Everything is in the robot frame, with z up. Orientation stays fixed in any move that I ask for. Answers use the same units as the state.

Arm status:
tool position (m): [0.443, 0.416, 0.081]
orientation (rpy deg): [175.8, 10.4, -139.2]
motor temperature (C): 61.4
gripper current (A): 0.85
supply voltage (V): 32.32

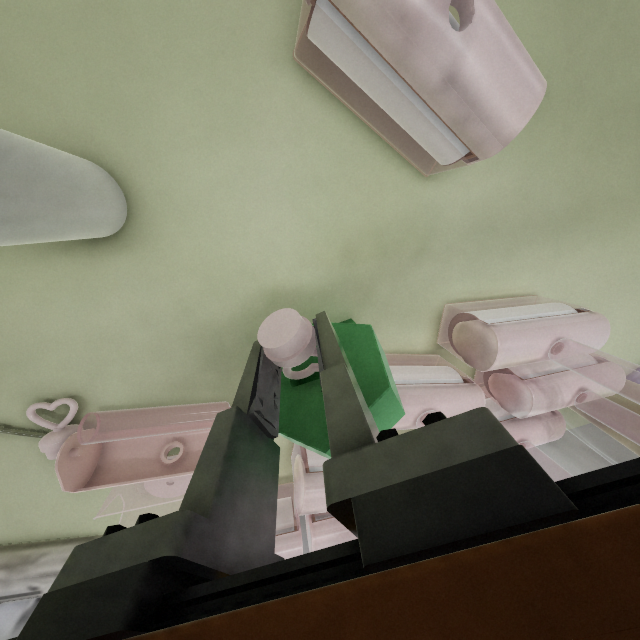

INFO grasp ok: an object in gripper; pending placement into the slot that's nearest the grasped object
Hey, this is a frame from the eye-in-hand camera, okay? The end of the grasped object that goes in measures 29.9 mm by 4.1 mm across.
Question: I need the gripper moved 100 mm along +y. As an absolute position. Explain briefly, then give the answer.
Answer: Now at [0.443, 0.416, 0.081]
Move by [0.000, 0.100, 0.000]
x: 0.443 + 0.000 = 0.443
y: 0.416 + 0.100 = 0.516
z: 0.081 + 0.000 = 0.081
Answer: [0.443, 0.516, 0.081]
